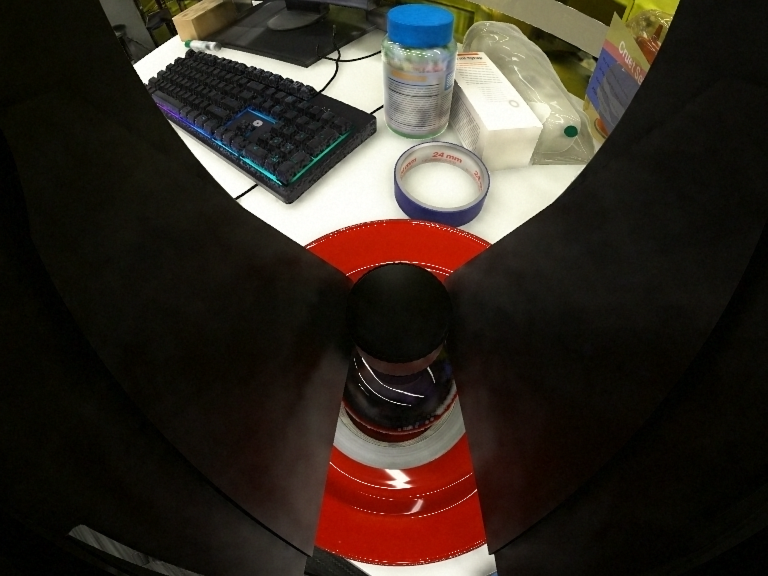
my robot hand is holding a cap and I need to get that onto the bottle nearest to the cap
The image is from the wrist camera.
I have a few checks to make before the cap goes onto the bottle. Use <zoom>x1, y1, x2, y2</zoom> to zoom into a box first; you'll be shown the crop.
<zoom>320, 260, 470, 410</zoom>
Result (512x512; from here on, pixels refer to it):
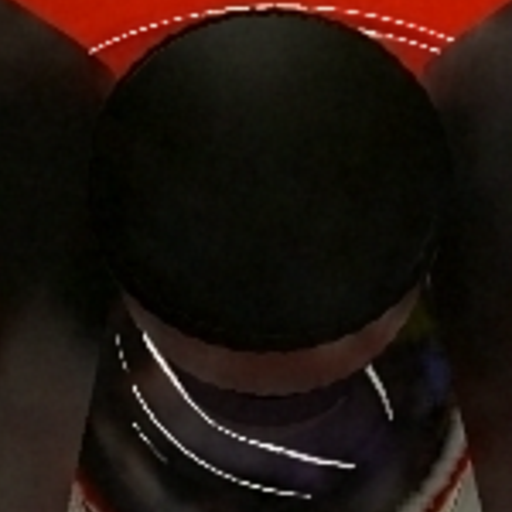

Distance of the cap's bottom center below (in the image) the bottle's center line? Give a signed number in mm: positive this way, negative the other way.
-2.8

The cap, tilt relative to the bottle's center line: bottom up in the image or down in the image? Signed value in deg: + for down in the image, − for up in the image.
0
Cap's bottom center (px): x=270, y=243
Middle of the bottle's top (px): x=268, y=320
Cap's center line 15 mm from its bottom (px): x=270, y=188
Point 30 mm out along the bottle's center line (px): x=272, y=240
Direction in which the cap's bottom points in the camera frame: [0.04, 0.39, 0.92]

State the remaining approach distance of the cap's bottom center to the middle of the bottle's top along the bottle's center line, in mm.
Hard to tell from nearly end-on: about 10 to 23 mm. A side view would help.
